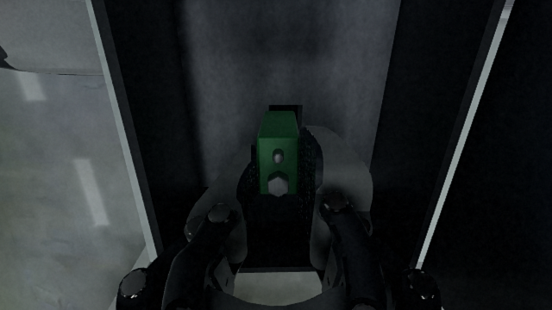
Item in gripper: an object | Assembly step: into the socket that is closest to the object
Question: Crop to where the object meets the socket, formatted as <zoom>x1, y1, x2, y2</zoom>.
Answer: <zoom>220, 60, 350, 190</zoom>
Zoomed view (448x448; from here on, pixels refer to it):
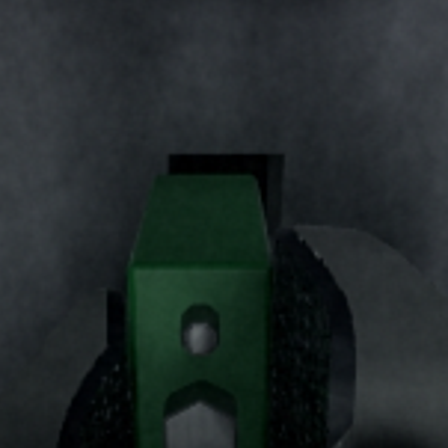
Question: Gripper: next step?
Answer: Swing the object's rear end 3° to the right, pivoting on its leading end. Move the object 3.9 mm to the right and 1.7 mm toward the viewer. Then push it straight in.
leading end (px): [205, 251]
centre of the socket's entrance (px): [223, 238]
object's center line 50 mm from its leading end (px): [200, 369]
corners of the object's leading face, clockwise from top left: [152, 173], [257, 172], [254, 325], [156, 325]
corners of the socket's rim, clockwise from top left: [166, 152], [284, 152], [276, 316], [167, 316]
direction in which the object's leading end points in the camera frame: [0.02, -0.40, 0.92]
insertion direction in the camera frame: [-0.03, -0.42, 0.91]
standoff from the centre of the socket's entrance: 1.0 mm
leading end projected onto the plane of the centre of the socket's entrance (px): [204, 250]
